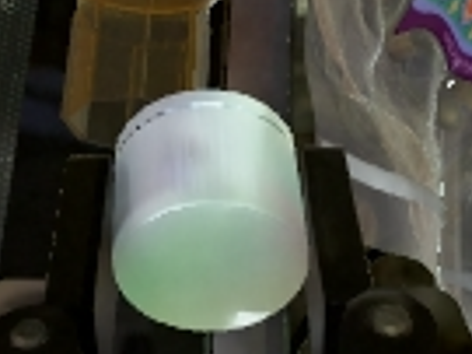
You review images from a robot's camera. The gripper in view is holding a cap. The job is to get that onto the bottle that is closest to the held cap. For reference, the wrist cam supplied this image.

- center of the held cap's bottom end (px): (204, 156)
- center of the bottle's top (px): (133, 125)
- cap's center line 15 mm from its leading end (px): (205, 226)
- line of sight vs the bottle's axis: 66°
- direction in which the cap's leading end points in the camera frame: [0.01, -0.60, 0.80]
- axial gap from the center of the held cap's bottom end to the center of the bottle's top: 9 mm
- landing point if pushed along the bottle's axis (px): (207, 107)
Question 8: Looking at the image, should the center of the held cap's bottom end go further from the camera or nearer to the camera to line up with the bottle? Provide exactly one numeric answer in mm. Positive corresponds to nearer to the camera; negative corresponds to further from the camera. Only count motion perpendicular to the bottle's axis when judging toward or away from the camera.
-10
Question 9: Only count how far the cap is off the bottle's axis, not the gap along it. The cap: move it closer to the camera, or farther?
Farther
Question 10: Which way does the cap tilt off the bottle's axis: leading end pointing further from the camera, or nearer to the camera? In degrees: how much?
22° further
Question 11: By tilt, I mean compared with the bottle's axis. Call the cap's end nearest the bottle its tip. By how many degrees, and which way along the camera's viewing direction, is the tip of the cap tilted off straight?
22° away from the camera
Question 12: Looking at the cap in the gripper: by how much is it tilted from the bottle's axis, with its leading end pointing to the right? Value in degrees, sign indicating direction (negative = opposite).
-2
